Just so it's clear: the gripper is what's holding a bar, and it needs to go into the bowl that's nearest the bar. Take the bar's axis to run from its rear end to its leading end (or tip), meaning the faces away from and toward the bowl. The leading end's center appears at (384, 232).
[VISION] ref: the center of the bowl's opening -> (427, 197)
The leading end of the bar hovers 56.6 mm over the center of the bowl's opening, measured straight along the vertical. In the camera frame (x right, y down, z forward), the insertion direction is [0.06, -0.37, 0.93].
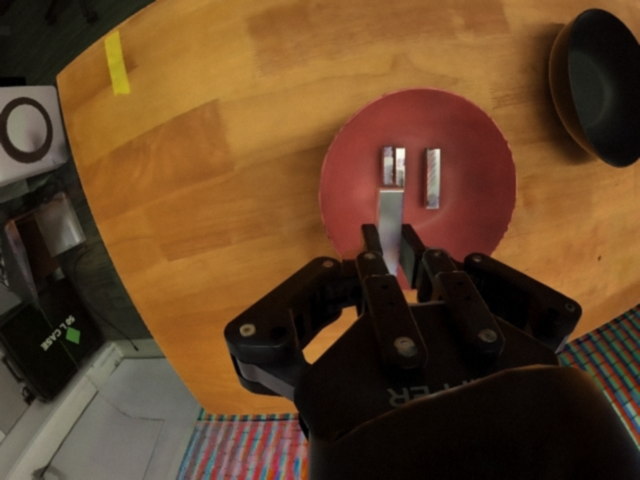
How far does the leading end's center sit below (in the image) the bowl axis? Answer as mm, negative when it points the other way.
9
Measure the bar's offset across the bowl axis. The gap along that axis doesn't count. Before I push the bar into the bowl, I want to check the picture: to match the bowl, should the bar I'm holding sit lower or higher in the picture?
higher
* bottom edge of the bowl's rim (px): (414, 290)
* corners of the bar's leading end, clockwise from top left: (374, 183), (397, 184), (391, 275), (371, 276)
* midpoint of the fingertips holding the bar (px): (385, 239)
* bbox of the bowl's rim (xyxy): [321, 89, 515, 290]
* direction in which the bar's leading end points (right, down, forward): [0.03, -0.38, 0.93]
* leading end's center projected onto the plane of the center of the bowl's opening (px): (373, 207)
